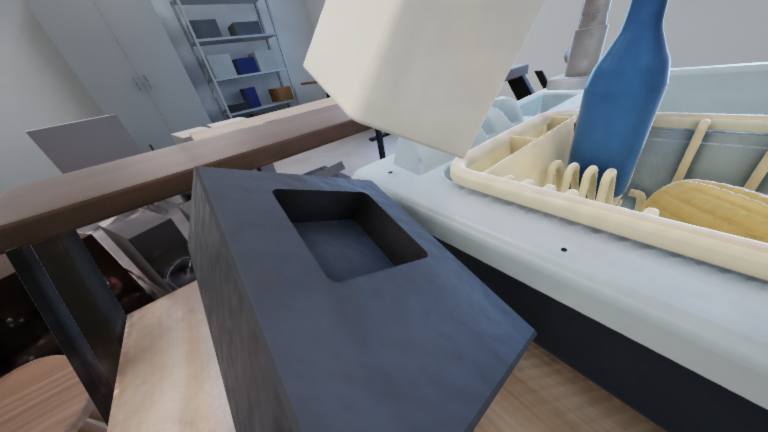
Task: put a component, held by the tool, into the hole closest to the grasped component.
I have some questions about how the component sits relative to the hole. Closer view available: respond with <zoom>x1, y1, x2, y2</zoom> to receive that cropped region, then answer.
<zoom>200, 0, 620, 420</zoom>
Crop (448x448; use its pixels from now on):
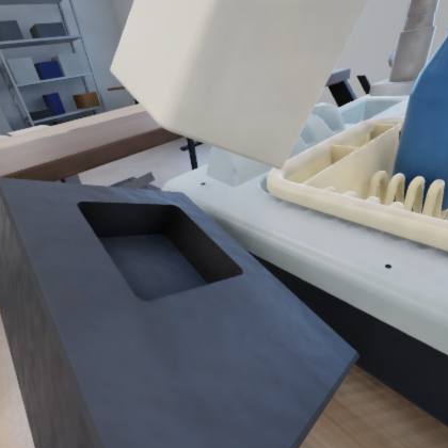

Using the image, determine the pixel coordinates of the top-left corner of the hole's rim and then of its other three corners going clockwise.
(74, 201), (176, 204), (246, 273), (140, 303)

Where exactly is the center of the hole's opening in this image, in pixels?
(164, 238)

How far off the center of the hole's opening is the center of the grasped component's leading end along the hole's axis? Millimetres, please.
34 mm

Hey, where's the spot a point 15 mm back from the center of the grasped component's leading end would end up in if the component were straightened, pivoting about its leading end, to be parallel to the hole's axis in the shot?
(222, 57)

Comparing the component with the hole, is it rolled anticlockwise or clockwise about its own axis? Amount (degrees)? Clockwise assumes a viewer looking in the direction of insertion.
9.1 degrees clockwise

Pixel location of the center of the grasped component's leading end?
(195, 123)

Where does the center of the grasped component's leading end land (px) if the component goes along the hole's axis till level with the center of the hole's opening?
(149, 233)

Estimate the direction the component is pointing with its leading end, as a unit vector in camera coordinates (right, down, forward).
[-0.42, 0.78, 0.46]

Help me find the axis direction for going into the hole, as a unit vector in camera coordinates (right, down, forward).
[-0.41, 0.80, 0.44]

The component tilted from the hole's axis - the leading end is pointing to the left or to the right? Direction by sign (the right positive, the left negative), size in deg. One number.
-1.3

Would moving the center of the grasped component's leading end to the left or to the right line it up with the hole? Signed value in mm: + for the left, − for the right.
-5

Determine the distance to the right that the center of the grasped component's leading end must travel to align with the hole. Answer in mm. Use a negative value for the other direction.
5

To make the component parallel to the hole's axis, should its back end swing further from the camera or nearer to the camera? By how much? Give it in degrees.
1.5 degrees further

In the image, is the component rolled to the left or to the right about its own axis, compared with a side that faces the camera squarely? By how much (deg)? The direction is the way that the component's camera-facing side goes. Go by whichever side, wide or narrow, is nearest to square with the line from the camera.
34.3 degrees right

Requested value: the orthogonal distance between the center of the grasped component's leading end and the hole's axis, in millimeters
5
